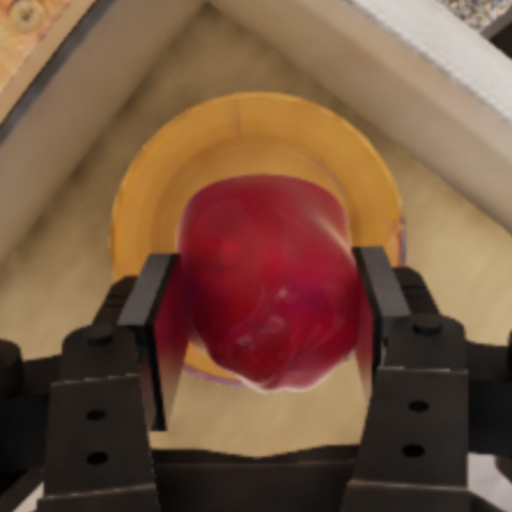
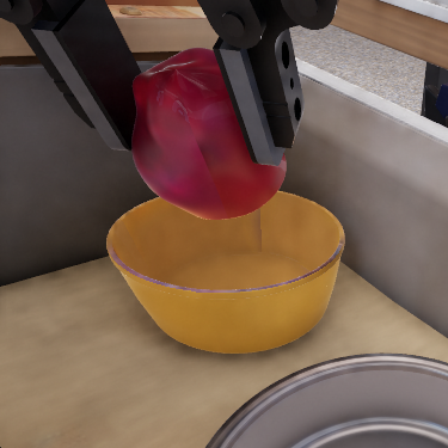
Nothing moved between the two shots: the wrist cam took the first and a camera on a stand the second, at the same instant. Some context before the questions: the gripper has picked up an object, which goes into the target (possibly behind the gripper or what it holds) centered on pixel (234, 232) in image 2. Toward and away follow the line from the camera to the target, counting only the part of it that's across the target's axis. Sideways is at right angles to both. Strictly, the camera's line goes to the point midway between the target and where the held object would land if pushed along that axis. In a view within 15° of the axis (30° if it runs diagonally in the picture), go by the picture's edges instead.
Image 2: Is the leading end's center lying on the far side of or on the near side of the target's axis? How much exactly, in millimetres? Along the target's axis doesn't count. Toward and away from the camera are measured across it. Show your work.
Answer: Leading end at [222, 166], target at [234, 232]
Gap along the axis ≈ 26.0 mm
Pushed straight in, it lands at [231, 233]
Its miss has a component of 1.0 px to the near side
Scale that way ≈ 1.31 px/mm
Offset = 1.0 / 1.31 = 0.8 mm
Final answer: 0.8 mm to the near side
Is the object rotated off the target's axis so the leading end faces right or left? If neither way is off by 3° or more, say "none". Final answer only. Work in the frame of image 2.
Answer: Right
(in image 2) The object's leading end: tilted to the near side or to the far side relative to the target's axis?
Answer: Far side
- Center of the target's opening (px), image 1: [258, 241]
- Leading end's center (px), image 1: [260, 246]
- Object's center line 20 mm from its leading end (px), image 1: [272, 296]
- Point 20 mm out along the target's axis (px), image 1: [261, 241]
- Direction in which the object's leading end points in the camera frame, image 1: [-0.15, -0.46, 0.88]
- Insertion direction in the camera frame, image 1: [-0.06, 0.08, 1.00]
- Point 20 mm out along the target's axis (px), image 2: [227, 182]
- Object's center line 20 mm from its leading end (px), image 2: [205, 126]
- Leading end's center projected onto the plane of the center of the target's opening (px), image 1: [256, 245]
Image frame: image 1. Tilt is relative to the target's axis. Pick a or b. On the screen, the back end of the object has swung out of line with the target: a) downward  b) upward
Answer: a
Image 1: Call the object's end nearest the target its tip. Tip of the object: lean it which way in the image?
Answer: Right
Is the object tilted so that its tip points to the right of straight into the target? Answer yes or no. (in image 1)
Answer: no
